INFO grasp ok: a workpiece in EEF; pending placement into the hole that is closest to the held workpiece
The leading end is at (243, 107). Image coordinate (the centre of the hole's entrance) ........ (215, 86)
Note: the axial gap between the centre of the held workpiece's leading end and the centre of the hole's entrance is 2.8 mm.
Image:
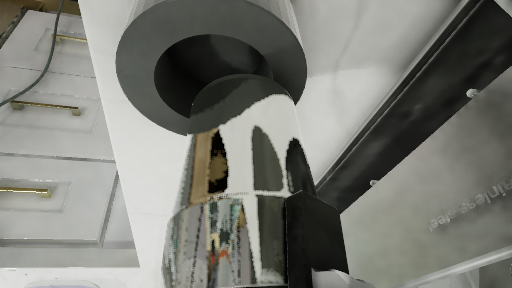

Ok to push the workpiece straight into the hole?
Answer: Not yet. Shift the workpiece 15.1 mm to the left and 13.7 mm toward the viewer. Then push it straight in.
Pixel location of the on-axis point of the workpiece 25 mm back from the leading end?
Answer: (244, 144)
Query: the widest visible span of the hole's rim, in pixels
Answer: 120
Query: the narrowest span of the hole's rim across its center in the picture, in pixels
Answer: 89
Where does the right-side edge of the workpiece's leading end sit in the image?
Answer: (289, 107)
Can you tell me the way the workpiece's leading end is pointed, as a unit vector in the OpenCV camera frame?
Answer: [-0.05, -0.82, 0.57]
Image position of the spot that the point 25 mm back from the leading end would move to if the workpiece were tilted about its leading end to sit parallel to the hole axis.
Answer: (245, 143)
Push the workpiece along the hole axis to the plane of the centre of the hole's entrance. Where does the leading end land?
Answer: (243, 104)
